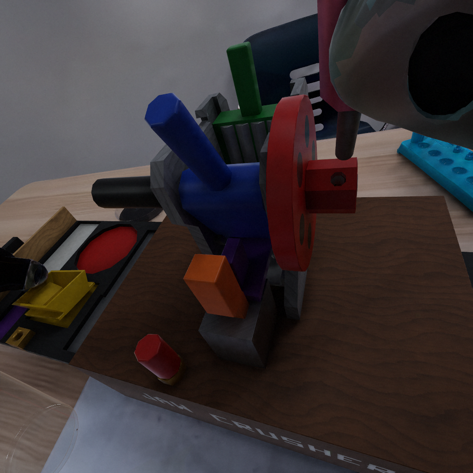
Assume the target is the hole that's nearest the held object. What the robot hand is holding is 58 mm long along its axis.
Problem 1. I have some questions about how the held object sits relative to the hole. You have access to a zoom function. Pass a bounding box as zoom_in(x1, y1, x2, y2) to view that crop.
zoom_in(280, 80, 440, 240)
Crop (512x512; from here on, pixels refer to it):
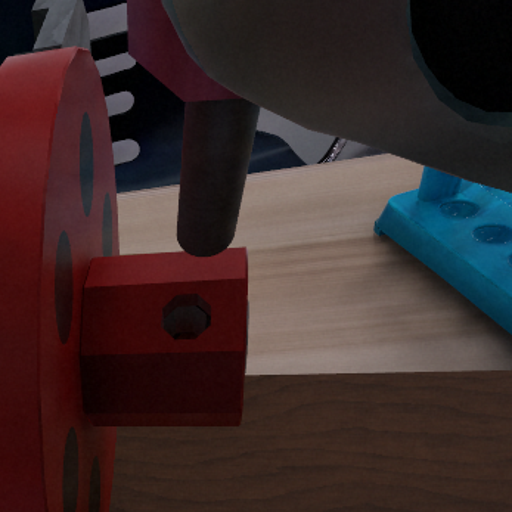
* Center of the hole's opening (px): (185, 316)
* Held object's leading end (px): (204, 241)
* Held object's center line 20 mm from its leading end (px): (221, 114)
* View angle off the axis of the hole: 18°
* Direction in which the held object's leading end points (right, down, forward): [0.31, 0.18, 0.94]
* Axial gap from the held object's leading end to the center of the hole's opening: 29.3 mm
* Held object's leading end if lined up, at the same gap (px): (176, 221)
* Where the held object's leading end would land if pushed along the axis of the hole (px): (206, 332)
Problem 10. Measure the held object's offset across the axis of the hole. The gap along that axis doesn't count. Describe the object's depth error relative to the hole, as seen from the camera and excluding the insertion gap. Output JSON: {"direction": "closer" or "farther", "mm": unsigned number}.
{"direction": "closer", "mm": 2.4}
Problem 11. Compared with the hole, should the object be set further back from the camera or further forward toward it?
Further back
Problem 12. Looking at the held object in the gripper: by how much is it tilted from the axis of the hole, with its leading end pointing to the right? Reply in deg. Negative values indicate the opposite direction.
-4
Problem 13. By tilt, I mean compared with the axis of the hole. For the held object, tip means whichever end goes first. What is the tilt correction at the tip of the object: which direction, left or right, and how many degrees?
Right, 4°
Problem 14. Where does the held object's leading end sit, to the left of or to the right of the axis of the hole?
Right
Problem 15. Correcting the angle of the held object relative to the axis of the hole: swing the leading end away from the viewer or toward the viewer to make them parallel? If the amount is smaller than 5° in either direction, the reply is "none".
none
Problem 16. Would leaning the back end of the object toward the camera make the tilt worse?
No
